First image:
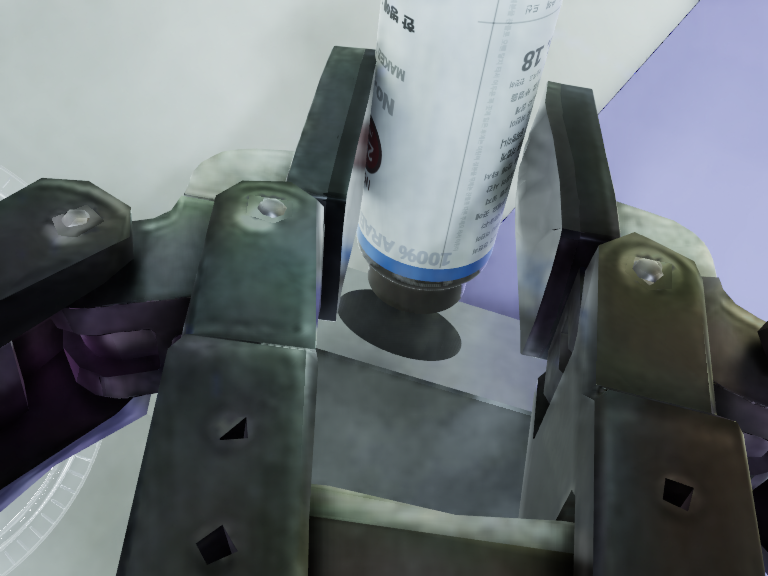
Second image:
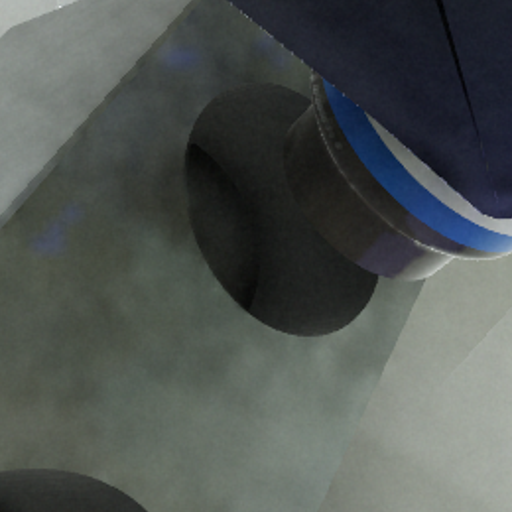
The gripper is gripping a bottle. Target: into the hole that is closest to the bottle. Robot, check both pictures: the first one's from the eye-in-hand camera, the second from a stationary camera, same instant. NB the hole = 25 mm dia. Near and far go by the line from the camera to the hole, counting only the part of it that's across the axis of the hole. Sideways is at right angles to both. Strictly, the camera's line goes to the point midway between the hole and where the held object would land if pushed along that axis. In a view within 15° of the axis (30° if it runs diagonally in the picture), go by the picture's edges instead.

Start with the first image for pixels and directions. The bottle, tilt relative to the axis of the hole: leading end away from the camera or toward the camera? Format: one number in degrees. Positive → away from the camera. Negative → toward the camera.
21

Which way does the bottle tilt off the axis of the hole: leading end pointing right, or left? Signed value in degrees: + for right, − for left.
7

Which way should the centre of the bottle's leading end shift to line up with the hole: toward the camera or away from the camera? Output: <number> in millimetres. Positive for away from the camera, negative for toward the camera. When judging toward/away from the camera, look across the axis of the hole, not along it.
0
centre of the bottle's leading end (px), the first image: (416, 278)
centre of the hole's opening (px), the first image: (399, 322)
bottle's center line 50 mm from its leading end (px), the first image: (466, 20)
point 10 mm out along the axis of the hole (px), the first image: (416, 277)
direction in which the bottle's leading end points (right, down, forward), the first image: [-0.11, 0.71, 0.70]
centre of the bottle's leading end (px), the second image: (372, 196)
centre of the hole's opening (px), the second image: (296, 212)
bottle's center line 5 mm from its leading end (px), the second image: (404, 167)
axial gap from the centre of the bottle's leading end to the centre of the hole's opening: 10 mm
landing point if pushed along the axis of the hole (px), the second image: (296, 211)
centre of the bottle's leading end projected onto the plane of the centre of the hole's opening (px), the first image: (399, 322)

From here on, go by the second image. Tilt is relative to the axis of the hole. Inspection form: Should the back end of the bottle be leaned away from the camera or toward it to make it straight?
The back end should be leaned 2° away from the camera.

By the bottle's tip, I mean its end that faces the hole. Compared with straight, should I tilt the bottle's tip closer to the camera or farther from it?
Closer to the camera.

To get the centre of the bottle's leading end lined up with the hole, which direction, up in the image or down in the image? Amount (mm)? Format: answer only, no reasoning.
0 mm
